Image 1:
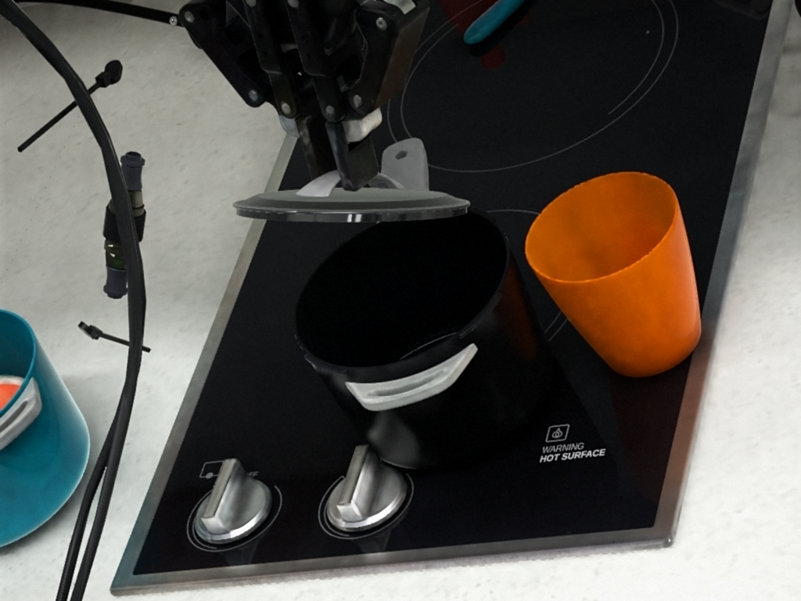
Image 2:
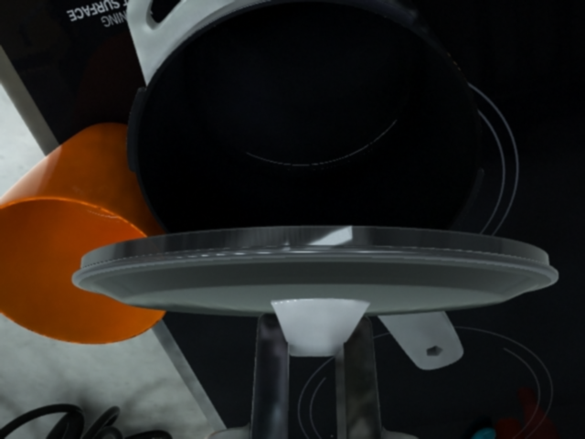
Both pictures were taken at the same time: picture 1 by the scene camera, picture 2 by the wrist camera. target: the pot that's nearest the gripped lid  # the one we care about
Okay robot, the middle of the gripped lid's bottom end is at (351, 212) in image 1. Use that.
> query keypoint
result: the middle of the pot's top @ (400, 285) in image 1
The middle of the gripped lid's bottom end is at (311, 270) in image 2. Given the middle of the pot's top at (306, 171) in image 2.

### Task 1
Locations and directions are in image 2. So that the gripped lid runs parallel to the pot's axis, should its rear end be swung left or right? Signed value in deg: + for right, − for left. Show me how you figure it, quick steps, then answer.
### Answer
Leading end at (311, 270)
20 mm back along its center line: (312, 352)
If it were straight, that would be at (313, 331)
The difference has a component of 1.9 px left
At about 4.27 px/mm, that's 1.9 / 4.27 = 0.4 mm
Its rear end leans asin(0.4 / 20) = 1° that way, so its leading end points right
Answer: 1

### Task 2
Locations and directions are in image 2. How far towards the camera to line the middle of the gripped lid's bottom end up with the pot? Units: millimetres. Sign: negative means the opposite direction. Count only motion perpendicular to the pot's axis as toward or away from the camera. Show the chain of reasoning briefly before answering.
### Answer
Image 2: leading end at (311, 270), pot at (306, 171)
Image 1: leading end at (351, 212), pot at (400, 285)
Let g be the gap along the axis, d the offset away from image 2's camera, and s the offset to the right in image 2
s ≈ 0.6 mm
In image 2 it looks 24.9 mm out along the axis: 0.55 g + 0.84 d = 24.9
In image 1 it looks 41.6 mm out along the axis: 0.81 g + 0.43 d + 0.41 s = 41.6
Solving: g = 54.1 mm, d = -5.8 mm
Answer: -5.8

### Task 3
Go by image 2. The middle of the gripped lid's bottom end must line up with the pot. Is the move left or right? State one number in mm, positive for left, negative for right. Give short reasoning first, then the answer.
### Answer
Leading end at (311, 270), pot at (306, 171)
Gap along the axis ≈ 54.5 mm
Pushed straight on, it lands at (308, 155)
Its miss has a component of 1.8 px right
Scale that way ≈ 3.05 px/mm
Offset = 1.8 / 3.05 = 0.6 mm
Answer: 0.6

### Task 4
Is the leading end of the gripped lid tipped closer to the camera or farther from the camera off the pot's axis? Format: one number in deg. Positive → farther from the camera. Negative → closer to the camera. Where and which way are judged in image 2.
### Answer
-39
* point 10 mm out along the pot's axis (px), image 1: (392, 271)
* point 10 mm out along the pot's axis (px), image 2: (307, 189)
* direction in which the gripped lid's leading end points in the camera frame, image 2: [0.00, -0.98, 0.22]
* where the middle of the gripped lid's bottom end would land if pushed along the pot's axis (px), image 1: (394, 294)
